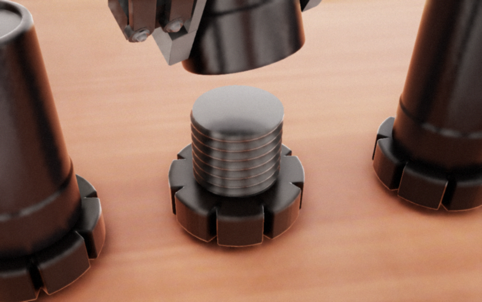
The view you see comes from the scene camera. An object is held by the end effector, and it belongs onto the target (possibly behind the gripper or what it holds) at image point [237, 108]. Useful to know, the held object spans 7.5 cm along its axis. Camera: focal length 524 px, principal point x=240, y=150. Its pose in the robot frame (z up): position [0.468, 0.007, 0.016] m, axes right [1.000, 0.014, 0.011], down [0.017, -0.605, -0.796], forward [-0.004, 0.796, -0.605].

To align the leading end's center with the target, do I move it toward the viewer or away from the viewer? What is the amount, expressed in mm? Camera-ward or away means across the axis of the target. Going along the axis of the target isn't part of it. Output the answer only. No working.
2.3 mm away
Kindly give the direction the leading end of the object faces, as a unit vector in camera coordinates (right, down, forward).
[0.20, 0.87, 0.45]
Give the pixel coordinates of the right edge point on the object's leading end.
x=305, y=39
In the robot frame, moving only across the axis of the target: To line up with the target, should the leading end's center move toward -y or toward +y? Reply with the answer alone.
+y
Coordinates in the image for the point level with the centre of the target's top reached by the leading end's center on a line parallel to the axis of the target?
x=242, y=112
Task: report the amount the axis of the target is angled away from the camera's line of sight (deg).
57
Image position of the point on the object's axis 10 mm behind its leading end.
x=237, y=23
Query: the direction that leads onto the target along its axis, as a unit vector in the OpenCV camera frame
[-0.01, 0.80, 0.61]
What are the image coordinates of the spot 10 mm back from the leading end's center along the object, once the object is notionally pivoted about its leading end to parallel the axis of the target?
x=243, y=24
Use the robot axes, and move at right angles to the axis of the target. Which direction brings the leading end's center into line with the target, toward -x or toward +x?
-x
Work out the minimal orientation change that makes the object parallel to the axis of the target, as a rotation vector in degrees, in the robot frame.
[10, 13, 0]
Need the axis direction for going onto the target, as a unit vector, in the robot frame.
[0.00, 0.00, -1.00]
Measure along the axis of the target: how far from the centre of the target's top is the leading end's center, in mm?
24.6 mm
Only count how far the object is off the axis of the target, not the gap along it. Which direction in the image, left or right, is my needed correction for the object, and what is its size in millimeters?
Left, 1.8 mm
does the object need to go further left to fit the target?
yes
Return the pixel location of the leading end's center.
x=243, y=52
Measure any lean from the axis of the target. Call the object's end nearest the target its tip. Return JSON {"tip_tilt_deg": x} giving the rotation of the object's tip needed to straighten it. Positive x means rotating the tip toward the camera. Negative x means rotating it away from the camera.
{"tip_tilt_deg": -10}
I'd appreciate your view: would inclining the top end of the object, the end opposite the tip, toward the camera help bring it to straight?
Yes
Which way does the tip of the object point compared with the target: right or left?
Right
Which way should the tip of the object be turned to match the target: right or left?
Left
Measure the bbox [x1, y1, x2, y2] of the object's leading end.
[182, 31, 305, 76]
